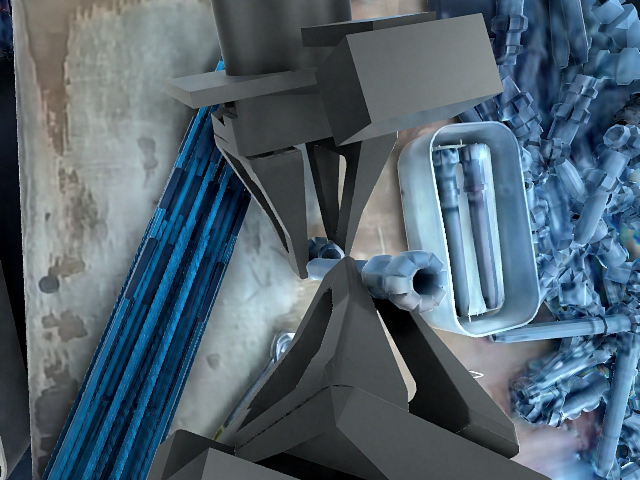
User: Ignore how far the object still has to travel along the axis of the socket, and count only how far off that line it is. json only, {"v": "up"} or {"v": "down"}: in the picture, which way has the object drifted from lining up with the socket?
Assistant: {"v": "down"}
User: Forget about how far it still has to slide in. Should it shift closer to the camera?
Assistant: No
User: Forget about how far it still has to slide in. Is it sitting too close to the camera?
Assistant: Yes
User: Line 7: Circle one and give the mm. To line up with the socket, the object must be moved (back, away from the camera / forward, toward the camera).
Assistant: Back, away from the camera, 10 mm
